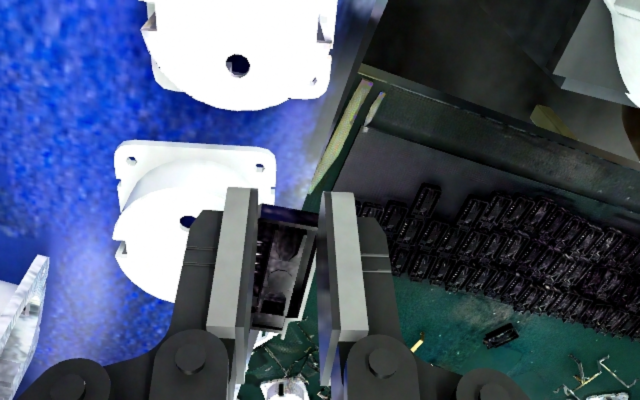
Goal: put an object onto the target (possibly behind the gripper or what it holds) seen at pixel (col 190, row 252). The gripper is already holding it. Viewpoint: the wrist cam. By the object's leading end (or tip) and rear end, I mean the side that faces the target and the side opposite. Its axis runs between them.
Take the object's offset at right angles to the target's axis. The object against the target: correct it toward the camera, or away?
away
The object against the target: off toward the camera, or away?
toward the camera
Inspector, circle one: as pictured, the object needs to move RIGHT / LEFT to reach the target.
Left
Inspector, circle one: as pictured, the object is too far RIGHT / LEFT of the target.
Right
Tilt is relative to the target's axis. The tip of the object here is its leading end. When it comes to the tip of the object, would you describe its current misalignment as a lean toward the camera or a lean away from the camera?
Away
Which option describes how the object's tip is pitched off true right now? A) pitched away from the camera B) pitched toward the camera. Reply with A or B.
A
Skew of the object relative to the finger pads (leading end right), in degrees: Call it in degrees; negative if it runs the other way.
0
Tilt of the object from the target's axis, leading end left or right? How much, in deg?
right, 1°
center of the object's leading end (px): (277, 263)
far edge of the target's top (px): (186, 306)
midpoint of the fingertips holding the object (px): (287, 238)
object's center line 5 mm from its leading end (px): (276, 274)
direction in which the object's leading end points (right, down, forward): [-0.04, -0.45, 0.89]
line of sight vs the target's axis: 41°
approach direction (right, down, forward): [-0.05, -0.57, 0.82]
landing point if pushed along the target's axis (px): (277, 245)
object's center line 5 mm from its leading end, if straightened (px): (276, 276)
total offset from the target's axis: 24 mm
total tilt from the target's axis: 7°
